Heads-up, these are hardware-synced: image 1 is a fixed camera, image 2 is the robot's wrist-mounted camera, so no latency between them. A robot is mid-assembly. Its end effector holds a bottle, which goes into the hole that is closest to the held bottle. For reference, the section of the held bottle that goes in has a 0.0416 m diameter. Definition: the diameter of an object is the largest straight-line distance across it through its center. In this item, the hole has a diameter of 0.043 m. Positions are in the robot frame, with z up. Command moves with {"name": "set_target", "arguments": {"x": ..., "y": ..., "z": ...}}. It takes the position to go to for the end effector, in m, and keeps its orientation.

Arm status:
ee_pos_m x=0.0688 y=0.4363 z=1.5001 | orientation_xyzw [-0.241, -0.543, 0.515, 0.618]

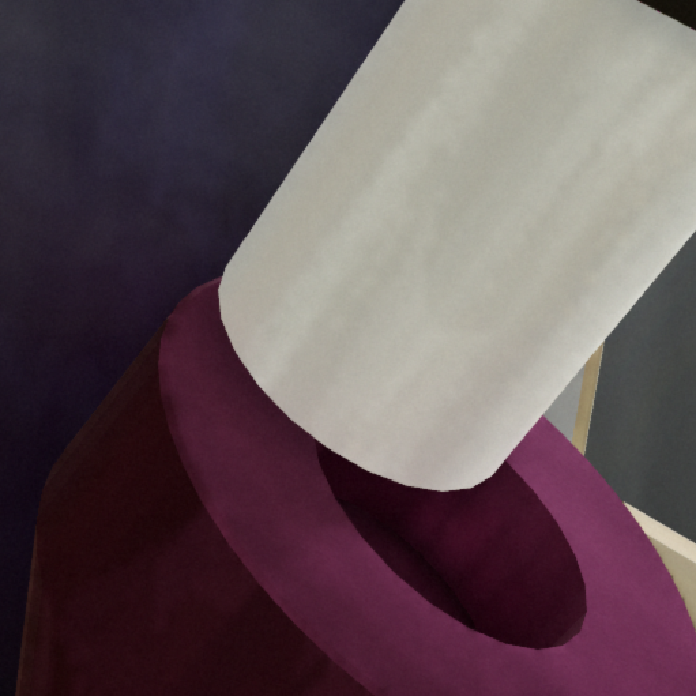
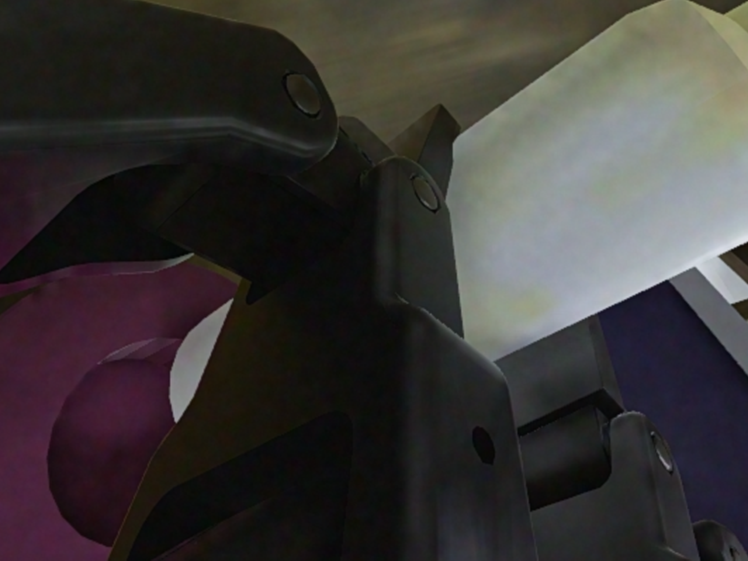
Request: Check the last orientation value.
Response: [-0.241, -0.543, 0.515, 0.618]
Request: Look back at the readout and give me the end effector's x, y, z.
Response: x=0.0688 y=0.4363 z=1.5001
